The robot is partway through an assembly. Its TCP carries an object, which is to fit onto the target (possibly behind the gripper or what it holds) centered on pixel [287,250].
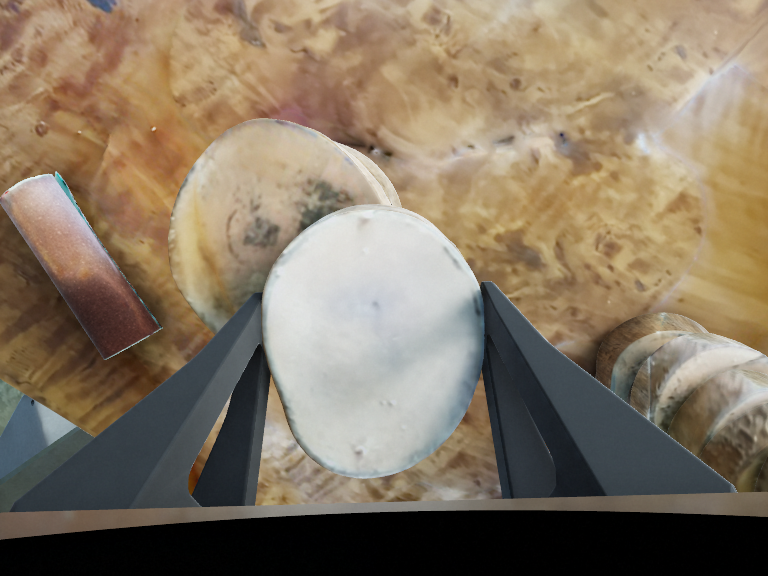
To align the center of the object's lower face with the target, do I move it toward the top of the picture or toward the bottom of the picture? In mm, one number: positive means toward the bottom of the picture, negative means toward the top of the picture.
-23.5

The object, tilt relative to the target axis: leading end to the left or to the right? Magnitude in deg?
Left, 0.9°

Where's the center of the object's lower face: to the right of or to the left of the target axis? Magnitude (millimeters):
Right, 26.1 mm

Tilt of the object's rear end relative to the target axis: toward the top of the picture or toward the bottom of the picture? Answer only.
Up

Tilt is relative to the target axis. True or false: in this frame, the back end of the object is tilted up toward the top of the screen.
True

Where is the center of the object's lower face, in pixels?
(368, 326)

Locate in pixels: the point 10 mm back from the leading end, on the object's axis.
(367, 333)

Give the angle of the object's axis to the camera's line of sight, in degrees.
12.1°

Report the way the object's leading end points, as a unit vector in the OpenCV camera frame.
[0.01, -0.12, 0.99]

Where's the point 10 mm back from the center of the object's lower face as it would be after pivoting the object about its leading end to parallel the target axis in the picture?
(366, 334)

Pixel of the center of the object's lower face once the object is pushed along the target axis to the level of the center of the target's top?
(369, 322)

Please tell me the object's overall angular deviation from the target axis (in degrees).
3.0°
